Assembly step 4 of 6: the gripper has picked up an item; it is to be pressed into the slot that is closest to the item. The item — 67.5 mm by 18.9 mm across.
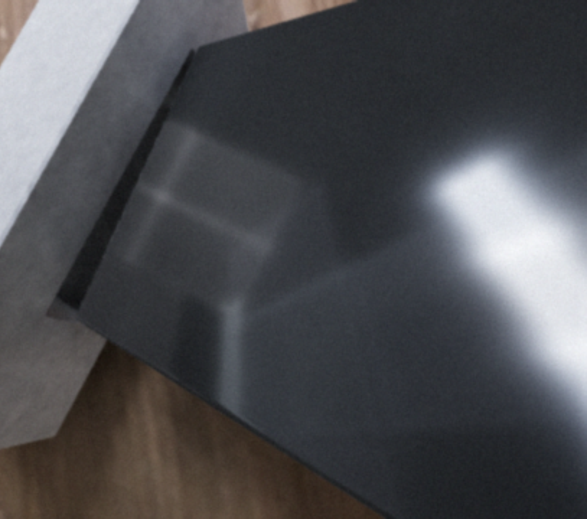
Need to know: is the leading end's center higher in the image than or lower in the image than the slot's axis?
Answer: Higher
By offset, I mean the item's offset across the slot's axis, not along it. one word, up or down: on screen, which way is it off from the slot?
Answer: up
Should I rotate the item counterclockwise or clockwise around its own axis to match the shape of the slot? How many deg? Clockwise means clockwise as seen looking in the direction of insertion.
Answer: Clockwise, 1°
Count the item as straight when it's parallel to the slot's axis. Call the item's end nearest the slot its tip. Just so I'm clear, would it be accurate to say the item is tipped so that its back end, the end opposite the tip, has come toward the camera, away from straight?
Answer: Yes
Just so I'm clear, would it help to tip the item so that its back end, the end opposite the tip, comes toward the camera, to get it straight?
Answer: No
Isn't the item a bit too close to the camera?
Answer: Yes
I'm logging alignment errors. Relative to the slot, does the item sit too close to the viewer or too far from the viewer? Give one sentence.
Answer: It sits too close to the viewer.
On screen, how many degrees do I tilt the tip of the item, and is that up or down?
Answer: 7°, up
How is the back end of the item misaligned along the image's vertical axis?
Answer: Tilted up
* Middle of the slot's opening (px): x=142, y=201
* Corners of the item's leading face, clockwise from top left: x=194, y=46, x=224, y=104, x=124, y=332, x=70, y=316
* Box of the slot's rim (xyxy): [44, 46, 217, 329]
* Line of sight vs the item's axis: 50°
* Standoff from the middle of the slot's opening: 5.0 mm
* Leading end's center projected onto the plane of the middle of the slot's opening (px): x=142, y=191
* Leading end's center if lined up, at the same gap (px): x=157, y=206
